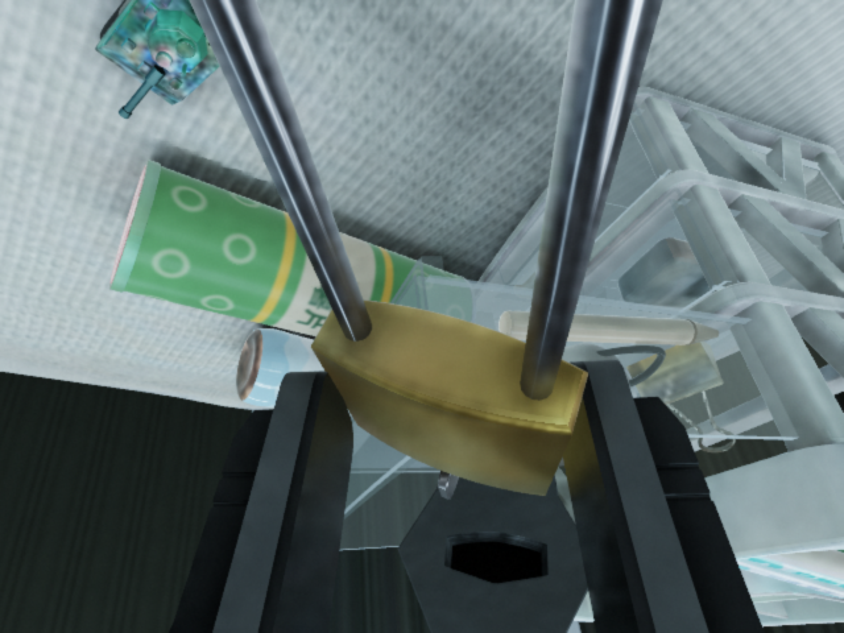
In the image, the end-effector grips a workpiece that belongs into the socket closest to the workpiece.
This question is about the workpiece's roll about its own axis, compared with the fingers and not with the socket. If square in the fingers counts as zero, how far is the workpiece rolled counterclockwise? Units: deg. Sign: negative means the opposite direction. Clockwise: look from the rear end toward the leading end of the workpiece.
-22
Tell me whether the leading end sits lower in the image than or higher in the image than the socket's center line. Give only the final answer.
Higher
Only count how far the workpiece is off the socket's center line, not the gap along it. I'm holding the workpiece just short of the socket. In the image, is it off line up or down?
up
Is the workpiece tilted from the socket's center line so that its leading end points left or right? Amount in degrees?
1° left
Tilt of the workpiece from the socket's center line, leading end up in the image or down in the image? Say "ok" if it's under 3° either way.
ok
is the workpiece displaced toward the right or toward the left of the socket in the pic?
toward the left
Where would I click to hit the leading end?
(457, 468)
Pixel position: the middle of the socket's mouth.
(495, 556)
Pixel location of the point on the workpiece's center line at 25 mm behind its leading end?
(451, 429)
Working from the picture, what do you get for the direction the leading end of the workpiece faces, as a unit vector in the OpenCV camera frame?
[0.10, 0.53, 0.84]
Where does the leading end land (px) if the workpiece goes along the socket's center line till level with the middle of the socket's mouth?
(476, 537)
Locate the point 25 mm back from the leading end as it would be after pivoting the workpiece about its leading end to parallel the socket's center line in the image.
(448, 433)
